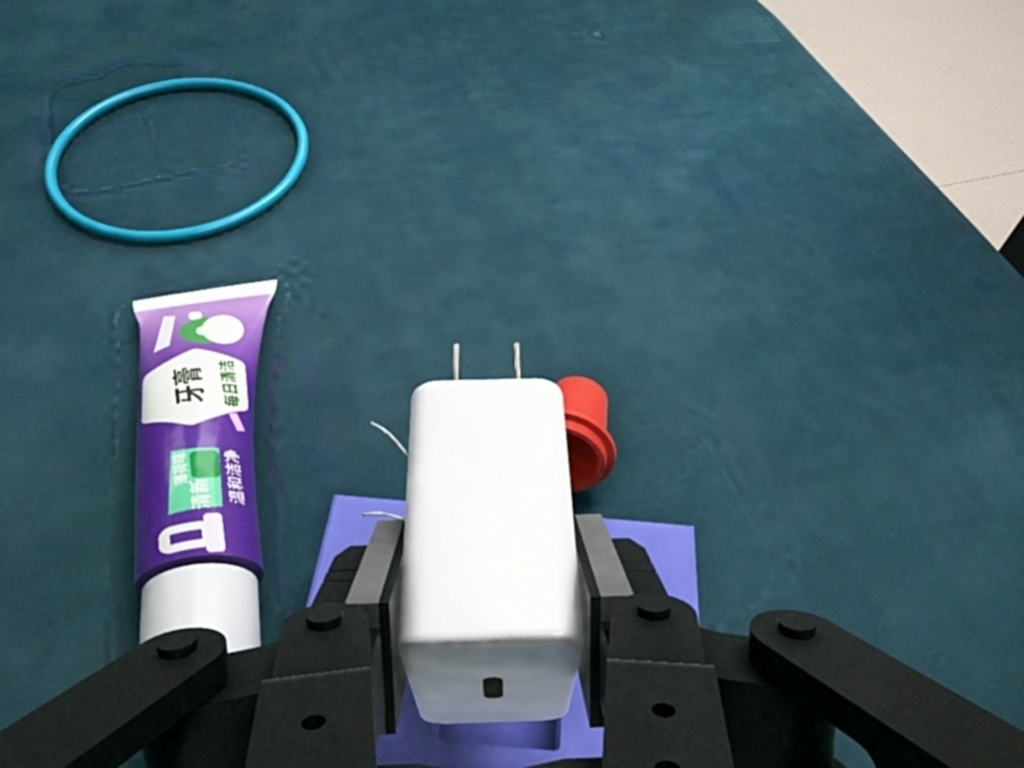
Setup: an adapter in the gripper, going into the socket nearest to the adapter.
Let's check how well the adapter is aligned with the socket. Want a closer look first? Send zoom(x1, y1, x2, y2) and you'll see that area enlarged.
zoom(240, 358, 650, 768)
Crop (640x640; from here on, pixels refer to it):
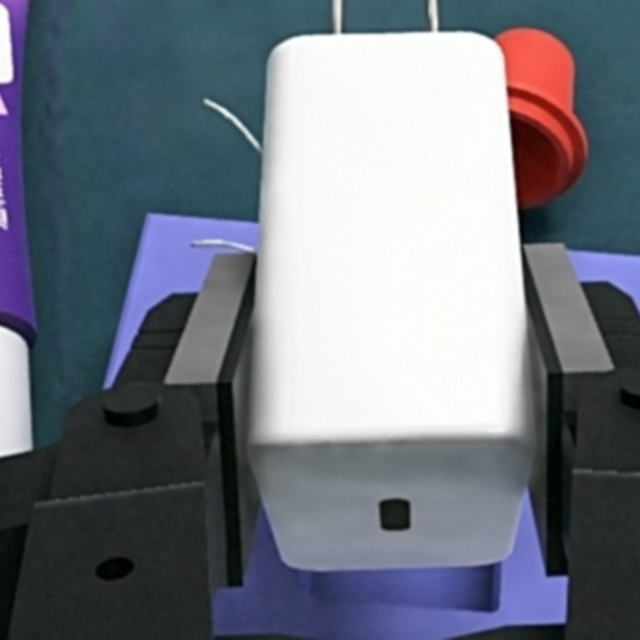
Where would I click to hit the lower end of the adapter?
[394, 382]
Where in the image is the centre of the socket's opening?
[413, 436]
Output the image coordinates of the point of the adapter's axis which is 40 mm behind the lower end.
[389, 252]
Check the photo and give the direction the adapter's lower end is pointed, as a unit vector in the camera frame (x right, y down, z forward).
[-0.01, 0.60, 0.80]
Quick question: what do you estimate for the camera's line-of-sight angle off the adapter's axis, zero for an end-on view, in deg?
21 degrees
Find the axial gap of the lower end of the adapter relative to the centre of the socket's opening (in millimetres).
35 mm
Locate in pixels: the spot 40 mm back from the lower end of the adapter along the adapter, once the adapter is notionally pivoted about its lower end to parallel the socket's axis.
[394, 254]
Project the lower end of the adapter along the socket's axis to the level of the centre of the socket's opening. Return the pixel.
[393, 461]
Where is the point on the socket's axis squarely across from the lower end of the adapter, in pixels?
[416, 355]
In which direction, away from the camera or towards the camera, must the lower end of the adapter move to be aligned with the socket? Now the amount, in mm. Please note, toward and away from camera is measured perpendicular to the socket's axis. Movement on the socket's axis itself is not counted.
away, 4 mm
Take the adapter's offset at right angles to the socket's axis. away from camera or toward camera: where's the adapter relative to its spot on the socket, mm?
toward camera, 4 mm
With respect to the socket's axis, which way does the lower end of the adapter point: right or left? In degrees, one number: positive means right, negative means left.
1
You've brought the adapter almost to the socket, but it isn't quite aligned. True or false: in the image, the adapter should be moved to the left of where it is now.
False
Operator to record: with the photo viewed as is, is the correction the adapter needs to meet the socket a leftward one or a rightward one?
Rightward
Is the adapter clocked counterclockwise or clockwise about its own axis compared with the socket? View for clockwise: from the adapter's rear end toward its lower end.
counterclockwise
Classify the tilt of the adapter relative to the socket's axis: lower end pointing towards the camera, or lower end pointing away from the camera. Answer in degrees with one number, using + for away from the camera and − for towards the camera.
0
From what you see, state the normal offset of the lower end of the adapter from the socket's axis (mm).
5 mm
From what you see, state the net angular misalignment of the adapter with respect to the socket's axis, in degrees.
1 degree
